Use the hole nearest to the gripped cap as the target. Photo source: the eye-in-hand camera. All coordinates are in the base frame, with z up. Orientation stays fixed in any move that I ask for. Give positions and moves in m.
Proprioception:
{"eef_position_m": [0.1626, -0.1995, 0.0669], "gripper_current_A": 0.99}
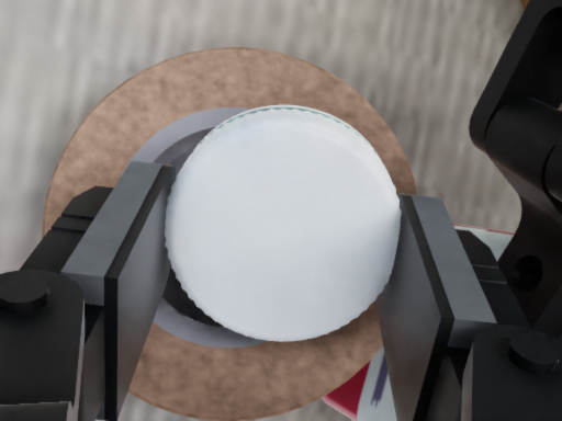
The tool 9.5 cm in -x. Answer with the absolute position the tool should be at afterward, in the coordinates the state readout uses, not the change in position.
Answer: [0.0676, -0.1995, 0.0669]
